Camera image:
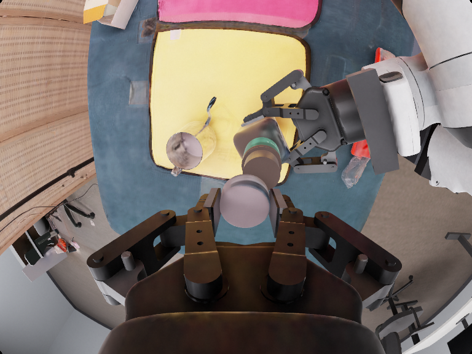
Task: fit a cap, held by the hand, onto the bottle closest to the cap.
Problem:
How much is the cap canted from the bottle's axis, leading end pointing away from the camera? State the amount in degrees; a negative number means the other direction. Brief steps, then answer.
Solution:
If it were straight, the cap would be seen about 30° from end-on
It's seen about 29° from end-on
Its rear end leans 30 - 29 = 1° toward the camera, so its leading end points away from the camera
=> 1
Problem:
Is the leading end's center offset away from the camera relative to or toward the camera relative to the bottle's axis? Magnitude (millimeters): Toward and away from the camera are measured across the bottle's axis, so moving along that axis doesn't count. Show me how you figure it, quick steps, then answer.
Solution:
Leading end at (245, 195), bottle at (261, 174)
Gap along the axis ≈ 7.8 mm
Pushed straight on, it lands at (246, 191)
Its miss has a component of 18.1 px away from the camera
Scale that way ≈ 1.06 px/mm
Offset = 18.1 / 1.06 = 17.1 mm
=> Away, 17.1 mm
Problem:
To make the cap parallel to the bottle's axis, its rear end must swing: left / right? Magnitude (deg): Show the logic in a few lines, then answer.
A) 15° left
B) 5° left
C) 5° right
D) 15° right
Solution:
Leading end at (245, 195)
20 mm back along its center line: (245, 208)
If it were straight, that would be at (242, 208)
The difference has a component of 2.4 px right
At about 1.34 px/mm, that's 2.4 / 1.34 = 1.8 mm
Its rear end leans asin(1.8 / 20) = 5° that way, so its leading end points left
=> B
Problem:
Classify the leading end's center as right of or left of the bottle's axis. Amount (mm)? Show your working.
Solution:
Leading end at (245, 195), bottle at (261, 174)
Gap along the axis ≈ 7.8 mm
Pushed straight on, it lands at (246, 191)
Its miss has a component of 13.3 px left
Scale that way ≈ 1.18 px/mm
Offset = 13.3 / 1.18 = 11.3 mm
=> Left, 11.3 mm
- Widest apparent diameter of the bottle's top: 38 px
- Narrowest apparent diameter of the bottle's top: 34 px
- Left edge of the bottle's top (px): (242, 172)
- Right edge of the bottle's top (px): (280, 177)
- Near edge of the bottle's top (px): (264, 156)
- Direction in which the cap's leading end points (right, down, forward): [0.05, -0.40, 0.91]
